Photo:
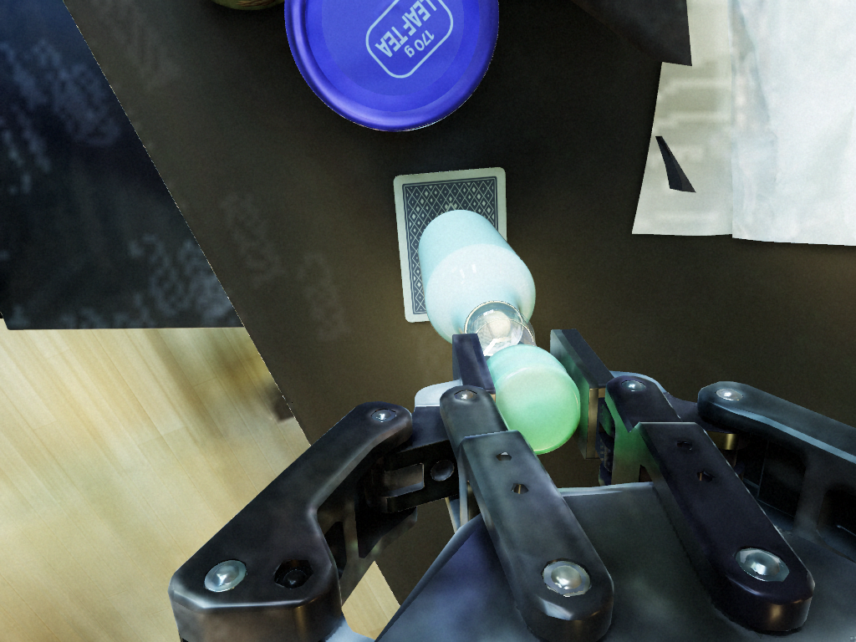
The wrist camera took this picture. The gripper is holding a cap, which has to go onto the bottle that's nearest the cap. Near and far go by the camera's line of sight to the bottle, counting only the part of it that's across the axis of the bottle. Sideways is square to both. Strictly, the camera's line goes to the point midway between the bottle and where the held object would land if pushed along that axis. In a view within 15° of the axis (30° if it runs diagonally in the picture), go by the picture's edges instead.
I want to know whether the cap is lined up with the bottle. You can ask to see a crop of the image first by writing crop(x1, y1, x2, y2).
crop(420, 270, 620, 470)
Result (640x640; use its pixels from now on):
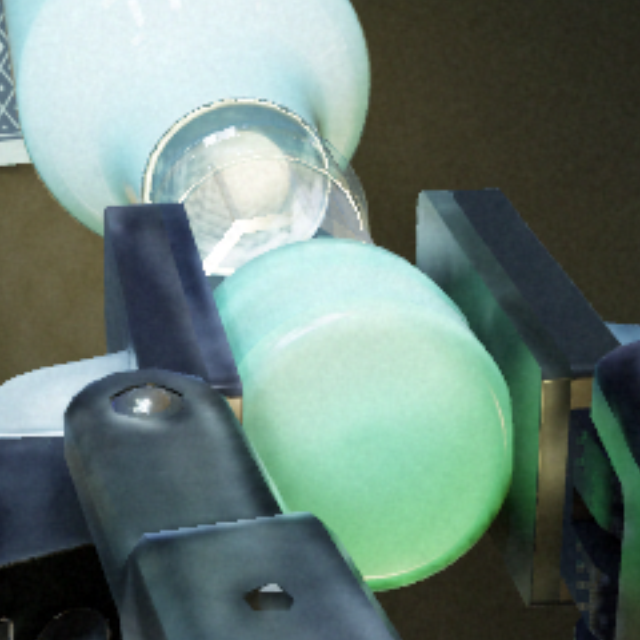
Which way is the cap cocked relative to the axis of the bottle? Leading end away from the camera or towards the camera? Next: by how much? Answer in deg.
9 degrees away
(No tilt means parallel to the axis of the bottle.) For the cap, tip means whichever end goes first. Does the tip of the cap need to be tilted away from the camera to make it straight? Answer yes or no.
no
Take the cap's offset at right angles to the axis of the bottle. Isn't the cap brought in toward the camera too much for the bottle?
Yes
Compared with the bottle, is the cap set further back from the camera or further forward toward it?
Further forward
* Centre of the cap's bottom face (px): (322, 375)
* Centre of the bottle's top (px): (286, 302)
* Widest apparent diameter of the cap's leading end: 286 px
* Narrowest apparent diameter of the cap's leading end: 271 px
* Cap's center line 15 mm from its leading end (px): (355, 430)
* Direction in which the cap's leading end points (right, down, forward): [-0.02, -0.19, 0.98]
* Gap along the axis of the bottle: 19.5 mm
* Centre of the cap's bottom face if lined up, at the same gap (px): (326, 393)
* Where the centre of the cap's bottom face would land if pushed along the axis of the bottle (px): (282, 285)
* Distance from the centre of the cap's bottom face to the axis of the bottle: 1.9 mm
